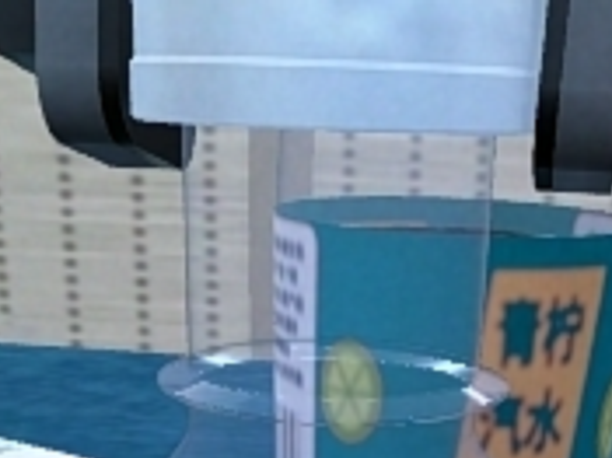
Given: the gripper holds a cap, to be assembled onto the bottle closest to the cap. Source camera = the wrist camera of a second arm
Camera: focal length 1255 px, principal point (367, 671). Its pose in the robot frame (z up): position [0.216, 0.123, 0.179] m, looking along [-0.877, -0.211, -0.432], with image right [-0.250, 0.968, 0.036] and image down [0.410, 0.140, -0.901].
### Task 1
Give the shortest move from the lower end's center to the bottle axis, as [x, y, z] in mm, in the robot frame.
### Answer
[2.3, 0.9, 0.0]
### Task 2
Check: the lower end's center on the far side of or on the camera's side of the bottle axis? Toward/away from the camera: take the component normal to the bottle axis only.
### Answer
Far side
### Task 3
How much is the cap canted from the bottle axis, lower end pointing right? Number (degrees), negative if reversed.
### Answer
0.1
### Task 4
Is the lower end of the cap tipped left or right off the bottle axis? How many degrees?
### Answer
Right, 0.1°
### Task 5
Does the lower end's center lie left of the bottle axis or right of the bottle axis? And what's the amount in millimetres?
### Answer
Left, 0.2 mm
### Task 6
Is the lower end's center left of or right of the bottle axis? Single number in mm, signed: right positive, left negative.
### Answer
-0.2
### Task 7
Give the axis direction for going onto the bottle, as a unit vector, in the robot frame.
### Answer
[0.00, 0.00, -1.00]
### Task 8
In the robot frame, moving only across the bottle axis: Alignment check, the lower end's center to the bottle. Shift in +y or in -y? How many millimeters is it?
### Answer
+y, 0.9 mm
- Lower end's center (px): (339, 125)
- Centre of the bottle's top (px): (335, 364)
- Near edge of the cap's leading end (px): (338, 131)
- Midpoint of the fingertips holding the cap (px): (347, 83)
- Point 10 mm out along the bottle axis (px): (338, 243)
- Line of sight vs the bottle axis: 78.1°
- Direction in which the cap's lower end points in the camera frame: [-0.03, 0.91, 0.42]
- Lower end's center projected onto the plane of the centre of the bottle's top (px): (333, 358)
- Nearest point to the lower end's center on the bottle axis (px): (341, 126)
